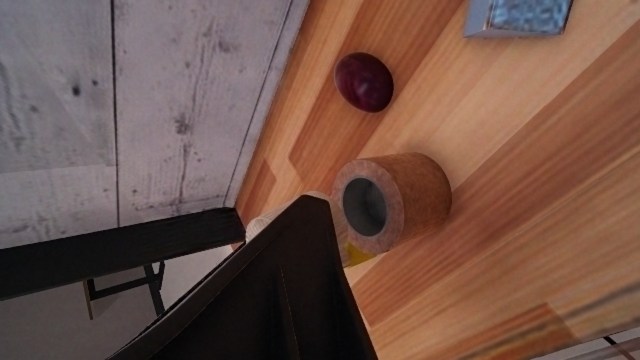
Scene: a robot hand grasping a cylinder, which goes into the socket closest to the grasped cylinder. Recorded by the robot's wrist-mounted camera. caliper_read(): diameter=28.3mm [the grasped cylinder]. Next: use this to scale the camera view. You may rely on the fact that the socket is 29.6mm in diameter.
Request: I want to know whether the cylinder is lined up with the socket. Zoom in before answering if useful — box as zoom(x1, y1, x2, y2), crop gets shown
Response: zoom(250, 110, 420, 280)
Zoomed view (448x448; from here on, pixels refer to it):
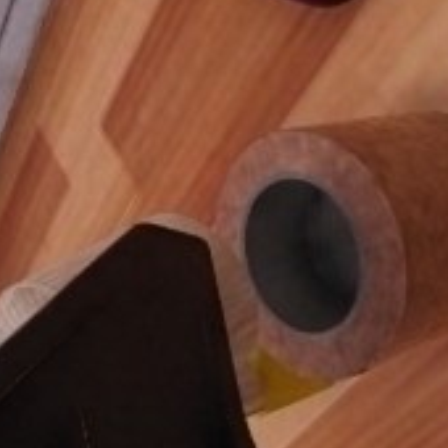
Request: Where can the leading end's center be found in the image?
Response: (188, 294)
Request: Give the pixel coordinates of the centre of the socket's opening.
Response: (298, 256)
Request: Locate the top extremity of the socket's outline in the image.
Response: (276, 181)
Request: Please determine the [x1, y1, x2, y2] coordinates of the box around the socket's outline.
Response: [244, 178, 360, 333]
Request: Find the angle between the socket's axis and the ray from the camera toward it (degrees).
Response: 46 degrees
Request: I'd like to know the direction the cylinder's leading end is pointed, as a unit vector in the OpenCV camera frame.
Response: [0.62, -0.30, 0.72]
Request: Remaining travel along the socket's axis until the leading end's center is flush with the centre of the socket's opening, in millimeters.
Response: 29.6 mm
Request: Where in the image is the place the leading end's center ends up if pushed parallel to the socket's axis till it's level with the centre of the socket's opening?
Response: (312, 259)
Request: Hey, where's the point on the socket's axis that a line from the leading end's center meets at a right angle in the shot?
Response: (175, 290)
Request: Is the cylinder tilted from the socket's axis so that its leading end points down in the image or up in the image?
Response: up
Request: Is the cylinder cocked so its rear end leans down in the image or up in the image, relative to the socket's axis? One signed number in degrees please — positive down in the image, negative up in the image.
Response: 12
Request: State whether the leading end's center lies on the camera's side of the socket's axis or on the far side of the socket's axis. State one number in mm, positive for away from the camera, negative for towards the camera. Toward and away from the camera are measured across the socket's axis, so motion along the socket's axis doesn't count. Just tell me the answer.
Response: -3.3
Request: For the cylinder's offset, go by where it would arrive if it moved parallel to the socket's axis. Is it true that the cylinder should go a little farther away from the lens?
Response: Yes
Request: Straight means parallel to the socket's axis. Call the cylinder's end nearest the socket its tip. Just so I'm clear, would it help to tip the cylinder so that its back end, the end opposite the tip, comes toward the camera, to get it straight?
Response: No
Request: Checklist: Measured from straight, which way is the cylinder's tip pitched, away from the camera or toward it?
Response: The tip is pitched 8° away from the camera.
